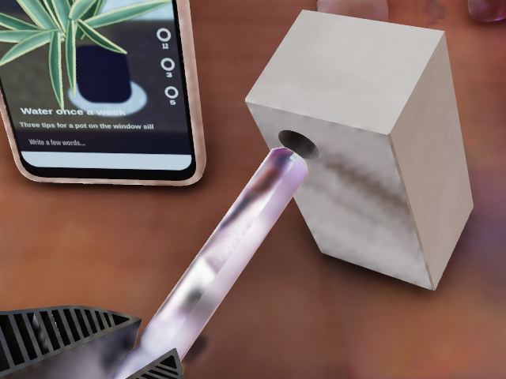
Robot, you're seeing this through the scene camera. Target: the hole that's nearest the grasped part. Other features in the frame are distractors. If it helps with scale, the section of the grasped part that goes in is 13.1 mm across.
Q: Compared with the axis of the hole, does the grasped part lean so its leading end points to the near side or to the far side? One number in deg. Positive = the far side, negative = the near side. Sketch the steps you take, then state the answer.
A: If it were straight, the grasped part would be seen about 64° from end-on
It's seen about 82° from end-on
Its back end leans 82 - 64 = 18° to the far side, so its leading end points to the near side
So: -18

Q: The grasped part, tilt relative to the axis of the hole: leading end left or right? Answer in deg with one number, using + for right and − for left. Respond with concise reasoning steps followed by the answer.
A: Leading end at (294, 154)
50 mm back along its center line: (197, 295)
If it were straight, that would be at (209, 299)
The difference has a component of 13.1 px left
At about 3.58 px/mm, that's 13.1 / 3.58 = 3.7 mm
Its back end leans asin(3.7 / 50) = 4° that way, so its leading end points right
So: 4

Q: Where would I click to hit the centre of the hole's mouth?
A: (298, 144)

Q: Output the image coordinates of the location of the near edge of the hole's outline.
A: (304, 135)

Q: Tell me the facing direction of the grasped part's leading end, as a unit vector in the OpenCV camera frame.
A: [0.57, -0.82, 0.07]

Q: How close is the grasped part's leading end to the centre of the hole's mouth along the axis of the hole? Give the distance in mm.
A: 4.3 mm

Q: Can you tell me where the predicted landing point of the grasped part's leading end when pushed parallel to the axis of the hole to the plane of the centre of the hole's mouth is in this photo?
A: (301, 143)

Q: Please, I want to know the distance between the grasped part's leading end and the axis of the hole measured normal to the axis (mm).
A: 1.8
